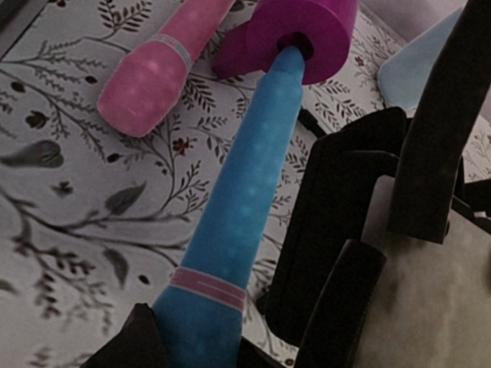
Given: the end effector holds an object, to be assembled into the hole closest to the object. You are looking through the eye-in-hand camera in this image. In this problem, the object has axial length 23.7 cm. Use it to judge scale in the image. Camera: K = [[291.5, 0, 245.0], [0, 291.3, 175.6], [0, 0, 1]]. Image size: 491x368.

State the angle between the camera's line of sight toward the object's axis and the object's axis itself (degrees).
39 degrees
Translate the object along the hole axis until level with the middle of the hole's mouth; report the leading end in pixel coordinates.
(294, 51)
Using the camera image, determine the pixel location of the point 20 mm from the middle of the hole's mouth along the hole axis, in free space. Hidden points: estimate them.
(288, 68)
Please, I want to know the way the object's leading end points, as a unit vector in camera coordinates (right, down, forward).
[0.31, -0.84, 0.45]
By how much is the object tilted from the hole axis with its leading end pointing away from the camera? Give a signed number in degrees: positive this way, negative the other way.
4
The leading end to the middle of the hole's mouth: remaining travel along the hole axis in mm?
4.5 mm
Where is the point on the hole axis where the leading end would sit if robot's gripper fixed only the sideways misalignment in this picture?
(293, 52)
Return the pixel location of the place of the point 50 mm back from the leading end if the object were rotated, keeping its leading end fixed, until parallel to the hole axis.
(276, 109)
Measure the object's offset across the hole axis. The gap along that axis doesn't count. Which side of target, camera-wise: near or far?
Far.
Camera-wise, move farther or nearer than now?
Nearer
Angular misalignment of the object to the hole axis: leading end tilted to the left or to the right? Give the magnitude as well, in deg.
Right, 2 degrees
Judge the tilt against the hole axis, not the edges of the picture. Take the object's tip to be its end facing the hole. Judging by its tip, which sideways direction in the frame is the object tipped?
Right
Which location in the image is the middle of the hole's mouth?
(295, 48)
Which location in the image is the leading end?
(292, 55)
